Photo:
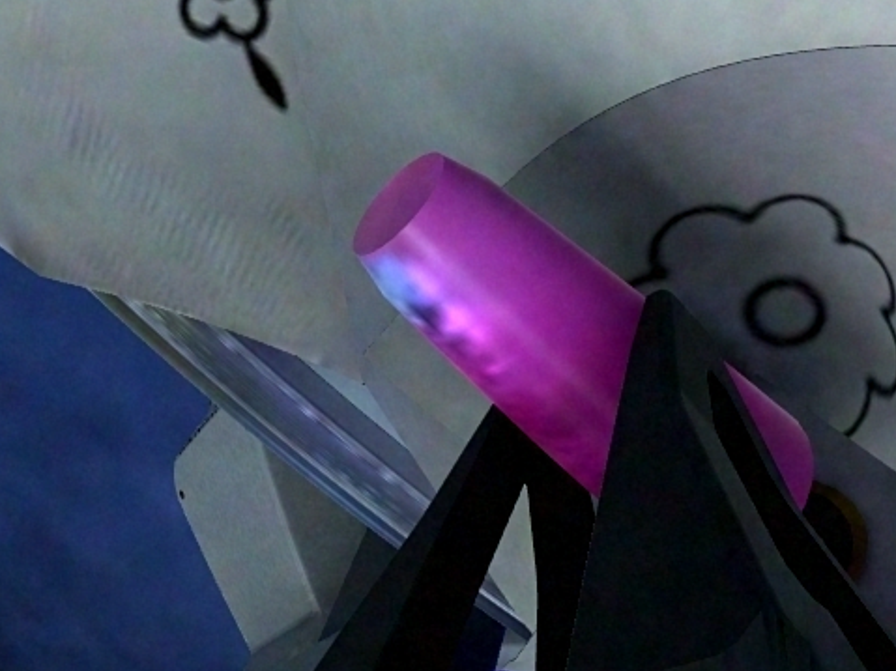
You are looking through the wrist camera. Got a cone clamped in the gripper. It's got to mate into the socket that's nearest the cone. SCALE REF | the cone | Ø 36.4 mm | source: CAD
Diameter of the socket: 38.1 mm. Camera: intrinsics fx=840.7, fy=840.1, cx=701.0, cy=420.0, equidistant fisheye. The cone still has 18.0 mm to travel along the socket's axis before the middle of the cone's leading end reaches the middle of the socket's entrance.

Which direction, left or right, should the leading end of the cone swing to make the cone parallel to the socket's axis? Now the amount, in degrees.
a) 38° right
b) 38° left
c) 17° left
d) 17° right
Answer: c
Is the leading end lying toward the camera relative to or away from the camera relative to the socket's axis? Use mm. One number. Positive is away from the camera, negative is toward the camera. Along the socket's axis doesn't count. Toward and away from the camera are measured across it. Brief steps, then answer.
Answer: Leading end at (726, 485), socket at (760, 554)
Gap along the axis ≈ 18.0 mm
Pushed straight in, it lands at (752, 546)
Its miss has a component of 10.4 px away from the camera
Scale that way ≈ 3.48 px/mm
Offset = 10.4 / 3.48 = 3.0 mm
Answer: +3.0
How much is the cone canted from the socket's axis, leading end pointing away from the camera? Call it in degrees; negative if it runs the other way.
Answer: +12
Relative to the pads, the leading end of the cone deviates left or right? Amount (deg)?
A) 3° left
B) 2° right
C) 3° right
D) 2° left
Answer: B
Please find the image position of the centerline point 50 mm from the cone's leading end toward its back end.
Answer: (561, 344)
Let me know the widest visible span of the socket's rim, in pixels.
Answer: 189 px
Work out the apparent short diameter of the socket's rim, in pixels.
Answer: 135 px
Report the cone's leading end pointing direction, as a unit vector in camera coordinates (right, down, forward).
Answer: [0.52, 0.48, 0.70]
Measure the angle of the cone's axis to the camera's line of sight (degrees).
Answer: 41°
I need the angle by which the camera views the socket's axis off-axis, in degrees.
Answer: 44°
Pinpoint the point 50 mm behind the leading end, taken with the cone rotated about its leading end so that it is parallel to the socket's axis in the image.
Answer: (634, 263)
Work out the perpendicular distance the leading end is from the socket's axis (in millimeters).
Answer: 3.1 mm
